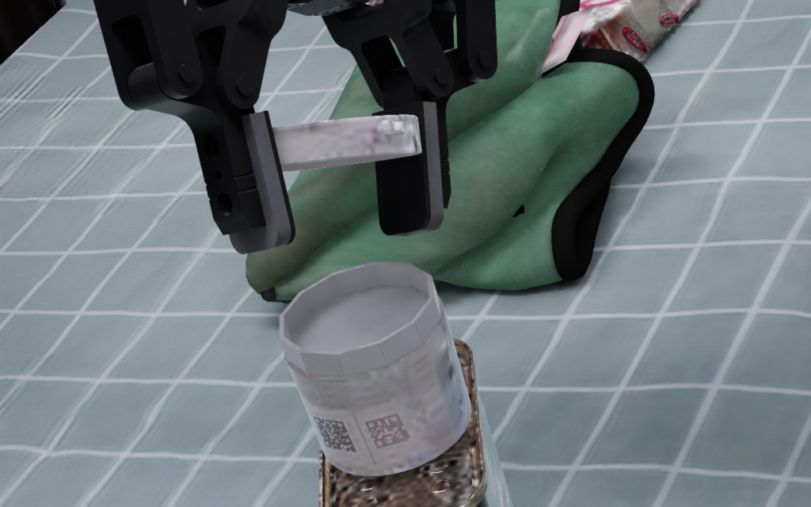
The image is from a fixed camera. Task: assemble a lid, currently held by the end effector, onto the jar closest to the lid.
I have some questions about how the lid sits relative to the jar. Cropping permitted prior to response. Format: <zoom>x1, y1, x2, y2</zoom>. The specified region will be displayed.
<zoom>120, 30, 580, 490</zoom>
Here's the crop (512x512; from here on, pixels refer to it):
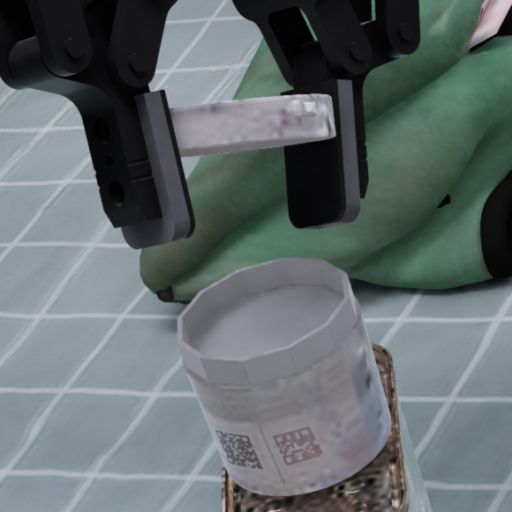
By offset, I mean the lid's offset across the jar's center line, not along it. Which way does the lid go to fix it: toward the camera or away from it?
Toward the camera, 4.5 mm.
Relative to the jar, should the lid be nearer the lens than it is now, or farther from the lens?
Nearer
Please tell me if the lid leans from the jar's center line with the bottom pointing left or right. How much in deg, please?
Left, 12.2 degrees
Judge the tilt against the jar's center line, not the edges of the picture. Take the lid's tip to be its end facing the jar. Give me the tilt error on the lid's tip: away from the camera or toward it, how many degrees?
Toward the camera, 28.5°
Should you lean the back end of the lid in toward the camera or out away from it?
toward
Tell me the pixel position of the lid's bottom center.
[231, 148]
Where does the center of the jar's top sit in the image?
[262, 307]
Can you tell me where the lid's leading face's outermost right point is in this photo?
[336, 136]
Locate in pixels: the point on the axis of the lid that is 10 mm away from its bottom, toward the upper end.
[227, 110]
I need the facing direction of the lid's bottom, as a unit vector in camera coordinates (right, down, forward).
[0.11, 0.99, 0.00]
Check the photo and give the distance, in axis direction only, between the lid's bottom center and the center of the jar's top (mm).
45.4 mm
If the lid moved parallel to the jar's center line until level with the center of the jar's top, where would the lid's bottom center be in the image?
[280, 292]
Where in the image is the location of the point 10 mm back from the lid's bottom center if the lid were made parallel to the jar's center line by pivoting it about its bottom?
[220, 115]
